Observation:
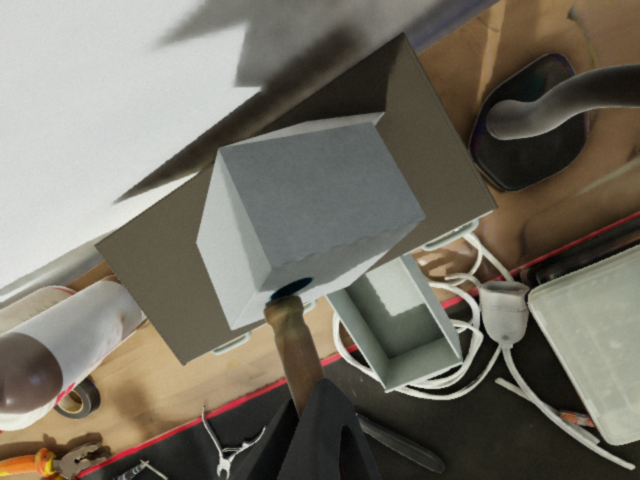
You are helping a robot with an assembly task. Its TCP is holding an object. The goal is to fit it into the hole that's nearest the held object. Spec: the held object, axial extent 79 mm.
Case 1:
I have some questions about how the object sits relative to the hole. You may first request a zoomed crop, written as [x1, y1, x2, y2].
[200, 250, 390, 440]
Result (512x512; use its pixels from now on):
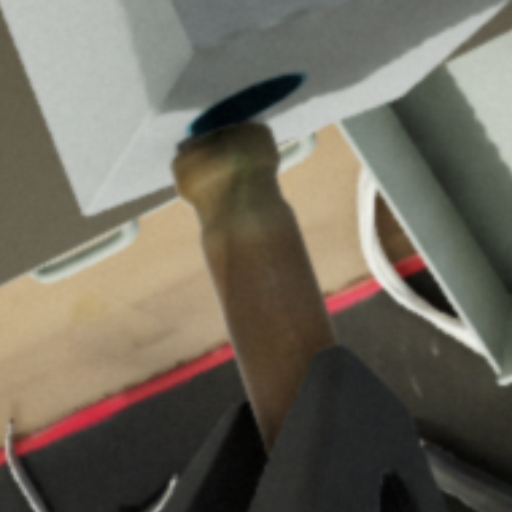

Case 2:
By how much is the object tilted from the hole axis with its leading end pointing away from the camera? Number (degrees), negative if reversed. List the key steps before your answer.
If it were straight, the object would be seen about 79° from end-on
It's seen about 71° from end-on
Its rear end leans 79 - 71 = 8° nearer to the camera, so its leading end points further from the camera
So: 8

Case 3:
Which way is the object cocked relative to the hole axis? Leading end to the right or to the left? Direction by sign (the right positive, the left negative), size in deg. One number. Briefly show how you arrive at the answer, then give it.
Leading end at x=218, y=141
20 mm back along its center line: x=273, y=286
If it were straight, that would be at x=281, y=286
The difference has a component of 7.2 px to the left
At about 8.15 px/mm, that's 7.2 / 8.15 = 0.9 mm
Its rear end leans asin(0.9 / 20) = 3° that way, so its leading end points to the right
So: 3

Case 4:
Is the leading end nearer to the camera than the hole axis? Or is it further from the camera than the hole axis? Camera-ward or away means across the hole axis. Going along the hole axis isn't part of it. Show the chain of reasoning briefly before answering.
Leading end at x=218, y=141, hole at x=246, y=104
Gap along the axis ≈ 1.2 mm
Pushed straight in, it lands at x=214, y=133
Its miss has a component of 13.0 px further from the camera
Scale that way ≈ 1.57 px/mm
Offset = 13.0 / 1.57 = 8.3 mm
So: Further
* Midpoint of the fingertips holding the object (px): x=316, y=405
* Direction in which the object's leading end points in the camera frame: [-0.37, -0.83, 0.41]
